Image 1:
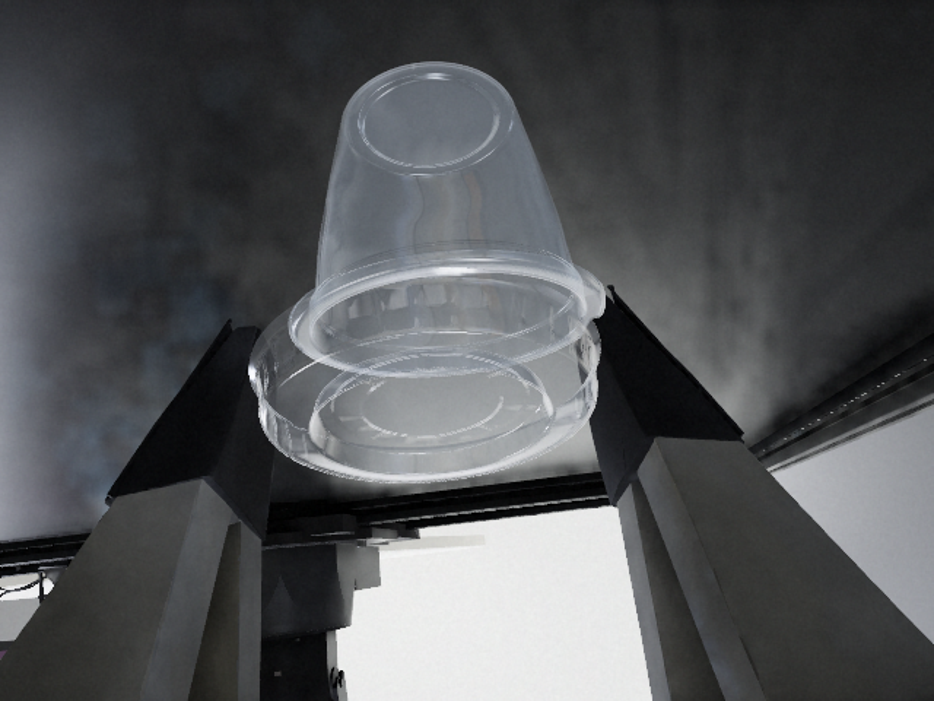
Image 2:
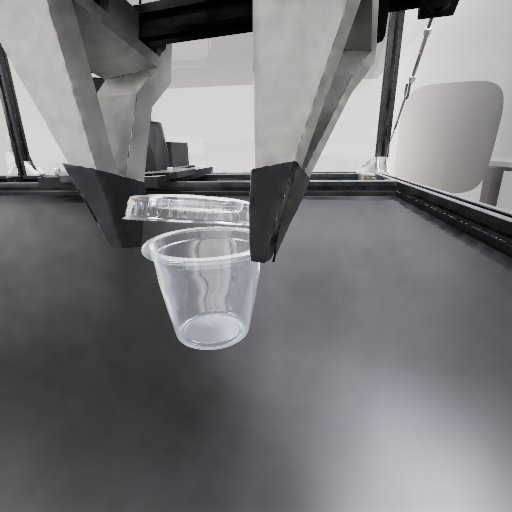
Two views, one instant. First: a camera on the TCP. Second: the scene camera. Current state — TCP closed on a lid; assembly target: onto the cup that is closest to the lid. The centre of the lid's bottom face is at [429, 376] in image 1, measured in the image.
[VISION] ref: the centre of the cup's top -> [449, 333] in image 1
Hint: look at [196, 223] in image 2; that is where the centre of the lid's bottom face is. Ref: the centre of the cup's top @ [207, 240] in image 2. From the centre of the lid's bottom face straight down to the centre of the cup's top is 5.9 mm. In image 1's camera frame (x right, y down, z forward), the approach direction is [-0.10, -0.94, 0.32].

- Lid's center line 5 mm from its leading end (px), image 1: [431, 409]
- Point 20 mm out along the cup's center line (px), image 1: [464, 477]
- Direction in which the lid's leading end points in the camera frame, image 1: [-0.10, -0.84, 0.53]
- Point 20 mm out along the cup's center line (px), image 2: [203, 181]
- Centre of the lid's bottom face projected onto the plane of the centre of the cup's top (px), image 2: [198, 239]
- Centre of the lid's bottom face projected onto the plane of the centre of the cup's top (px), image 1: [425, 336]
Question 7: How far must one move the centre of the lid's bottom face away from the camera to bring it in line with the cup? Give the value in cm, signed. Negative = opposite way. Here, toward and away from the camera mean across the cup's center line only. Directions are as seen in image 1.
0.0
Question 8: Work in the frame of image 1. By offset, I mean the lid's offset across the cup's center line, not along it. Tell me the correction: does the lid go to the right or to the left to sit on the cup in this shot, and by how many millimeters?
To the right, 3 millimeters
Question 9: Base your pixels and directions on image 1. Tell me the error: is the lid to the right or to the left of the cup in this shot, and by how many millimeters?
To the left, 3 millimeters
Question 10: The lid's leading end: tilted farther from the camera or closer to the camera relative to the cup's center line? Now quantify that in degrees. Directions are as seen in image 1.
Farther, 13.3°
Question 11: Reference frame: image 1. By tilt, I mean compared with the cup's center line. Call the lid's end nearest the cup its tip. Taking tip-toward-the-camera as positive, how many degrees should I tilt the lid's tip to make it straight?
13.3 degrees
